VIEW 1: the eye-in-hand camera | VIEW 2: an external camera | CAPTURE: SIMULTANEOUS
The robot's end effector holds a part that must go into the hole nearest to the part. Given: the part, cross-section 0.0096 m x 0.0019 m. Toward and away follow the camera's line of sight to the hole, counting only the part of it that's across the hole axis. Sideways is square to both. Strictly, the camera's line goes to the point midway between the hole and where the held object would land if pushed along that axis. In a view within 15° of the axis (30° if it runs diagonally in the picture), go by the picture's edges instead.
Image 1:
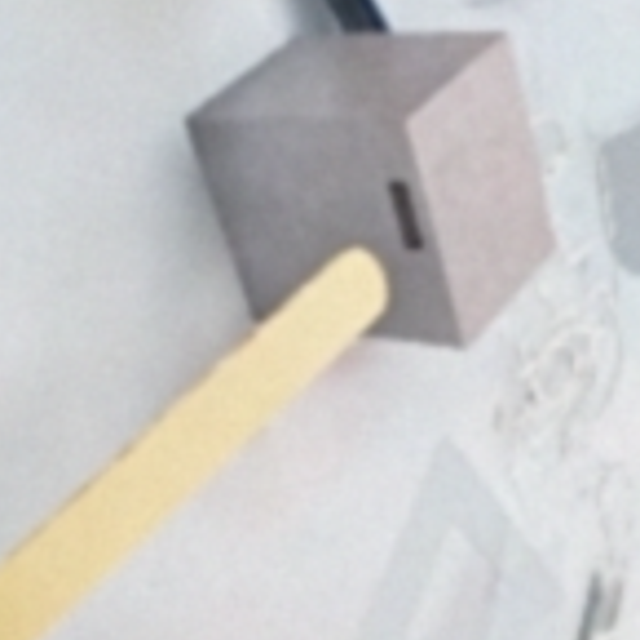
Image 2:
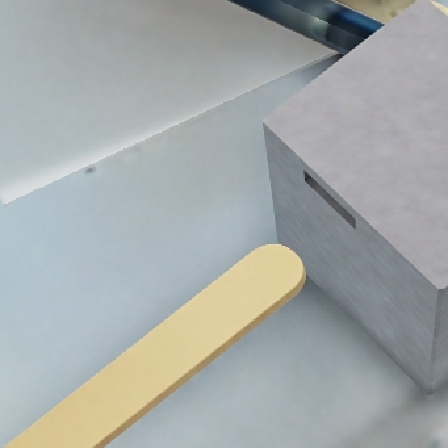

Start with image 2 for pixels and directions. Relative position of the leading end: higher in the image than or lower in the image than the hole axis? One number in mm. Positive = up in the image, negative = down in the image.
-3
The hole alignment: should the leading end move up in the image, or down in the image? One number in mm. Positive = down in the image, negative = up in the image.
-3
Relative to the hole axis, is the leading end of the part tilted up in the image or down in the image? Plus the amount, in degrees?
0°
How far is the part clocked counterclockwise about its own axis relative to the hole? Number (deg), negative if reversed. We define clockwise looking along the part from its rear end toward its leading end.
14
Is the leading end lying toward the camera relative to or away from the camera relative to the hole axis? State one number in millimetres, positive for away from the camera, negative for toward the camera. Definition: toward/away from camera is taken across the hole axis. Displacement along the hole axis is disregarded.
-1
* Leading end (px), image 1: (374, 270)
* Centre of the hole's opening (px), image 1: (405, 215)
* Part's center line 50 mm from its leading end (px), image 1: (142, 487)
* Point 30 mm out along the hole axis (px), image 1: (286, 330)
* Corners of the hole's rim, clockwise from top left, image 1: (386, 179), (406, 180), (425, 250), (405, 249)
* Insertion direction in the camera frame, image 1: [0.66, -0.62, 0.43]
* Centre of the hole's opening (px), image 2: (329, 199)
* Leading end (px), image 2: (295, 255)
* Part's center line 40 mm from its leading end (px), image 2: (75, 429)
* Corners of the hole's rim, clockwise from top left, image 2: (303, 169), (355, 219), (355, 230), (304, 180)
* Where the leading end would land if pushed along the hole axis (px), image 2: (345, 216)
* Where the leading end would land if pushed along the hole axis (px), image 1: (408, 236)
